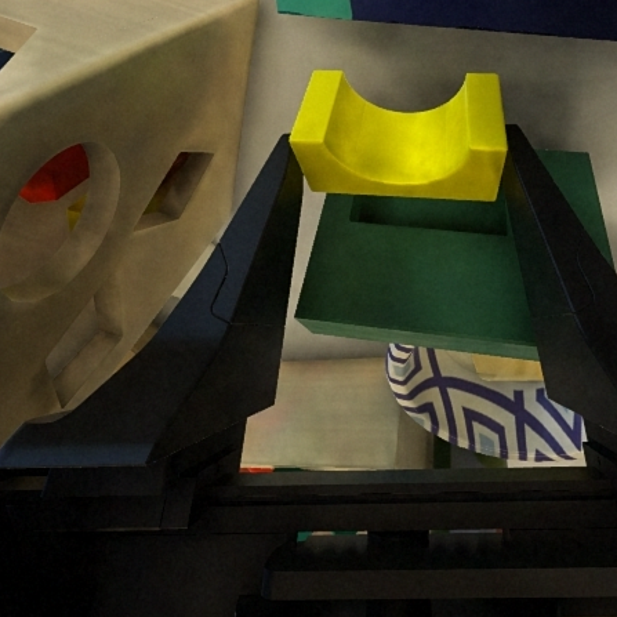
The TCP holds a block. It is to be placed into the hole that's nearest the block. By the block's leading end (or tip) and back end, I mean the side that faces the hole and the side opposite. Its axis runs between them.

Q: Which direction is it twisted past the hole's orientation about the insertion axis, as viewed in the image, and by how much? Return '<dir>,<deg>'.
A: counterclockwise,1.7
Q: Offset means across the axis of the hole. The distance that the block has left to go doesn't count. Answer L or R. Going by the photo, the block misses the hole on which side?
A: L
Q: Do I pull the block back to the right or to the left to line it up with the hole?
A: right
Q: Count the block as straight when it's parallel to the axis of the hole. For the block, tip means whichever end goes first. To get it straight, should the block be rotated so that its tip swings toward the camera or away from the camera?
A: Away from the camera
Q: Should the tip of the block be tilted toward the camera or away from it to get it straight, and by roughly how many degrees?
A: Away from the camera, 3.3°
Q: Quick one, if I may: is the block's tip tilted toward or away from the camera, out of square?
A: Toward
